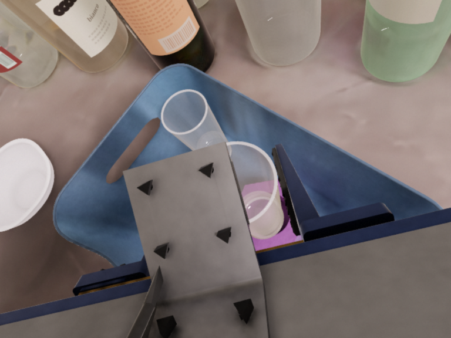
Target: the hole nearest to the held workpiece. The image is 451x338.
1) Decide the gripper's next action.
Move the held workpiece 4 mm right and 4 mm up in the image. Then push it straight in.
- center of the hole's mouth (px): (267, 213)
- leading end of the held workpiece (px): (262, 217)
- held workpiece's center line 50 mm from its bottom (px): (251, 204)
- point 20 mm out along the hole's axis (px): (263, 208)
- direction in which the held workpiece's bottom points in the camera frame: [0.25, 0.31, 0.92]

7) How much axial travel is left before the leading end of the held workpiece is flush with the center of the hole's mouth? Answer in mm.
Hard to tell when looking along the axis: probably 0 to 20 mm. A side view would settle it.
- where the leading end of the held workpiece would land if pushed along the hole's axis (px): (263, 218)
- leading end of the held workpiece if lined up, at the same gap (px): (266, 212)
